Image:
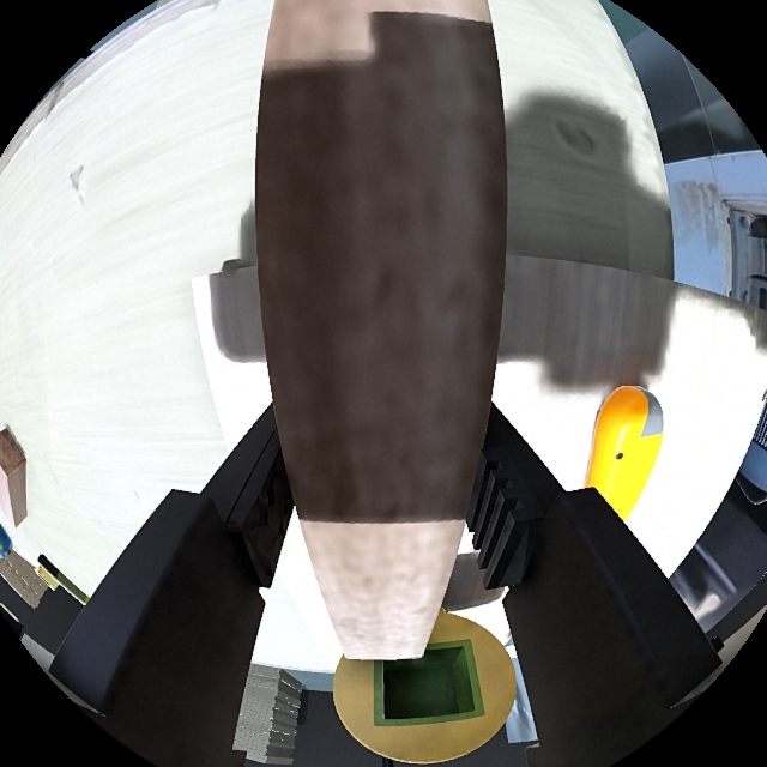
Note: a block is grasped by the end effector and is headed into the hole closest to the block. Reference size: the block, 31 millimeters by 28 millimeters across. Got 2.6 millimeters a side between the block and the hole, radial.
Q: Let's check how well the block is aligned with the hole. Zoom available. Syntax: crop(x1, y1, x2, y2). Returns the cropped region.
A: crop(200, 337, 630, 767)
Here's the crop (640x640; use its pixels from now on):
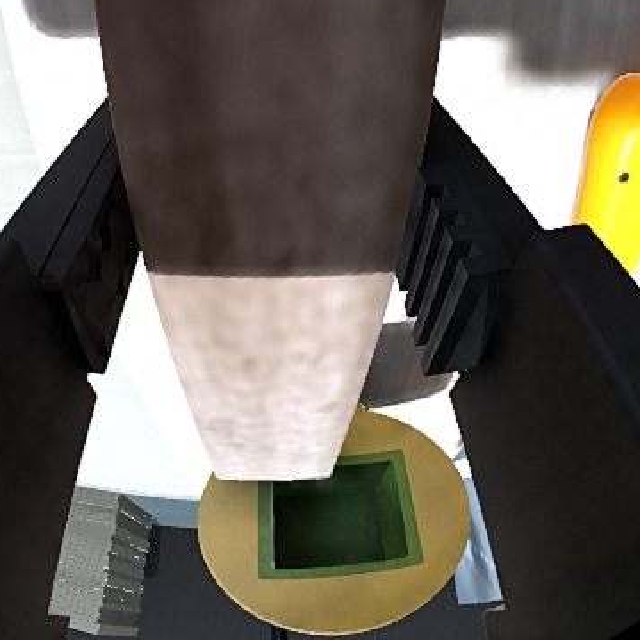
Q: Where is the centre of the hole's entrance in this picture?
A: (337, 514)
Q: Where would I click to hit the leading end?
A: (272, 438)
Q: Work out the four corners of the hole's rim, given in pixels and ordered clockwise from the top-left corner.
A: (270, 469), (392, 459), (409, 556), (271, 569)
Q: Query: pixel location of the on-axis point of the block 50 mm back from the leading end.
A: (272, 358)
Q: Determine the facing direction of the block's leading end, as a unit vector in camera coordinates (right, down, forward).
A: [0.00, 0.92, 0.40]
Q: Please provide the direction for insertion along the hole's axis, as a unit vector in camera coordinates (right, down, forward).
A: [0.02, 0.93, 0.37]
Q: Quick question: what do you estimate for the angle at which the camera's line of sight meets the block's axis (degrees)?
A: 20 degrees
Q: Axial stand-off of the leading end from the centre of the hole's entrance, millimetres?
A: Hard to tell when looking along the axis: about 5 to 21 mm. A side view would help.
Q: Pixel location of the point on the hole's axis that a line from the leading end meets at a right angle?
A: (340, 508)
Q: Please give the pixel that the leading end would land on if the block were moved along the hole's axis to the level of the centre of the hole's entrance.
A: (273, 448)
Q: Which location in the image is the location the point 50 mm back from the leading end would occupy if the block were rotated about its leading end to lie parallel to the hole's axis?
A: (268, 352)
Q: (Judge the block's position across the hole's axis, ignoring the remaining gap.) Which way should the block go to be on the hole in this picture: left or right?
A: right
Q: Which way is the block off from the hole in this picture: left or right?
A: left
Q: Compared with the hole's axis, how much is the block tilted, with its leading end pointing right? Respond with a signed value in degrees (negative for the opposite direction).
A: -1
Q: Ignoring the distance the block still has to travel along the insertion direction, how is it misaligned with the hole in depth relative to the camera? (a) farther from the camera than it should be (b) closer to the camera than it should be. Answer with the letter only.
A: a
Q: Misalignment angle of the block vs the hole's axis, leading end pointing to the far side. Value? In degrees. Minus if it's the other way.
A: 2
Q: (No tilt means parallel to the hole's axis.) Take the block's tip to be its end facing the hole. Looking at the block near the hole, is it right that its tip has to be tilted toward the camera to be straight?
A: Yes
